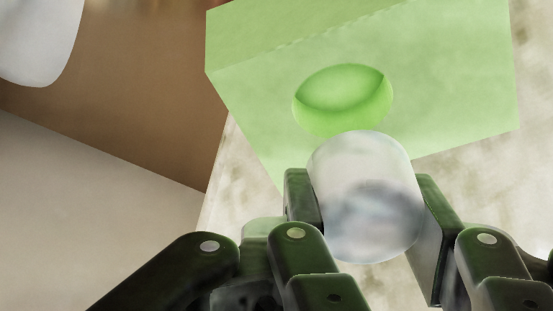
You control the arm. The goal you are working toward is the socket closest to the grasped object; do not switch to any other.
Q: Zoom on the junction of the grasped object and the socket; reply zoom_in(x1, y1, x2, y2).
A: zoom_in(230, 10, 500, 280)
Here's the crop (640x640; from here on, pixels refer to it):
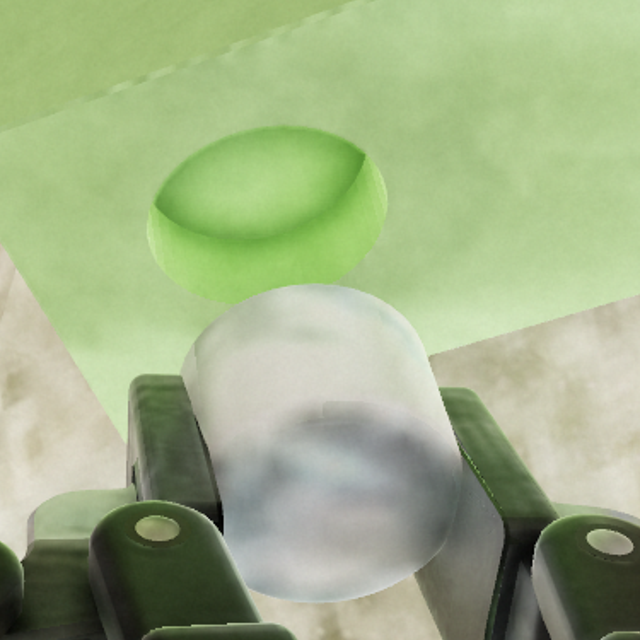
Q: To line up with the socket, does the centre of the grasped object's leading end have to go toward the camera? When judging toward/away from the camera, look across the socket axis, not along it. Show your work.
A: Leading end at [302, 388], socket at [267, 221]
Gap along the axis ≈ 28.1 mm
Pushed straight in, it lands at [269, 232]
Its miss has a component of 11.2 px away from the camera
Scale that way ≈ 5.33 px/mm
Offset = 11.2 / 5.33 = 2.1 mm
Answer: Yes
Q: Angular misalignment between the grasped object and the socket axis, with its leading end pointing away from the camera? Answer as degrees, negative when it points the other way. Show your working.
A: If it were straight, the grasped object would be seen about 51° from end-on
It's seen about 39° from end-on
Its back end leans 51 - 39 = 12° toward the camera, so its leading end points away from the camera
Answer: 12
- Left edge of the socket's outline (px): [149, 247]
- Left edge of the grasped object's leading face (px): [179, 413]
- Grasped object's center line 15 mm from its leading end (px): [320, 469]
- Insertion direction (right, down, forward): [-0.07, -0.74, 0.67]
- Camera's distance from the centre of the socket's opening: 18.7 cm
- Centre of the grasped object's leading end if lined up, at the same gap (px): [300, 377]
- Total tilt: 12 deg
